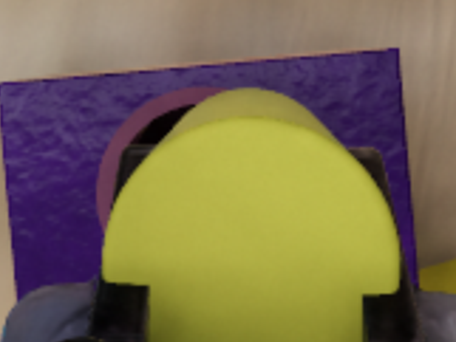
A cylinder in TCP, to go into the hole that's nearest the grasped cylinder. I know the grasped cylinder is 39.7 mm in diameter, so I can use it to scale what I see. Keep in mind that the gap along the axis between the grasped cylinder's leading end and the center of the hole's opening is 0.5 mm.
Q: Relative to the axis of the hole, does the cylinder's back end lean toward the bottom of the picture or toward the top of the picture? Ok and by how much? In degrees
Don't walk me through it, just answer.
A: 0°
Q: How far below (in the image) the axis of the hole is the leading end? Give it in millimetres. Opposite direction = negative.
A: -4
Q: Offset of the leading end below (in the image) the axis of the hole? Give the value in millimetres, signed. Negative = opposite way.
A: -4
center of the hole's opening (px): [205, 195]
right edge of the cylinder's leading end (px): [339, 177]
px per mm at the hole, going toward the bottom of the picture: 4.5
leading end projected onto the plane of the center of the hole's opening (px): [249, 176]
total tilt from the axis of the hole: 1°
